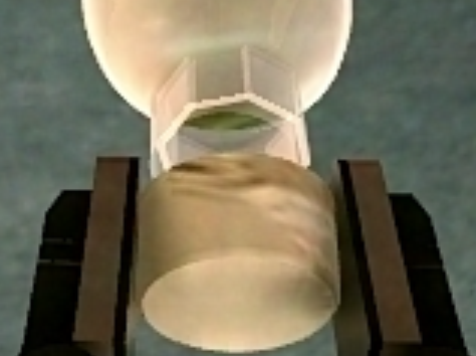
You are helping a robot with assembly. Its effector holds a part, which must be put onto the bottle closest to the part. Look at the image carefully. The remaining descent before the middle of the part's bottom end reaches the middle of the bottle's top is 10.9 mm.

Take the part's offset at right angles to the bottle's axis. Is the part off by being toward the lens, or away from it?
Away from the lens, 3 mm.

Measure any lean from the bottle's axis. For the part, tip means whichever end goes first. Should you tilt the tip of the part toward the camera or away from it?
away

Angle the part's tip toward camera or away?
away
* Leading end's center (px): [236, 213]
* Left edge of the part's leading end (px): [138, 215]
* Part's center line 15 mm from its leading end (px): [238, 296]
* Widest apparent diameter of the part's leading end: 197 px
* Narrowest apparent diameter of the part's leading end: 112 px
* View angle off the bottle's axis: 41.9 deg
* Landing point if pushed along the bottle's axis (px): [234, 166]
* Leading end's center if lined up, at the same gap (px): [236, 199]
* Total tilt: 10.5 deg
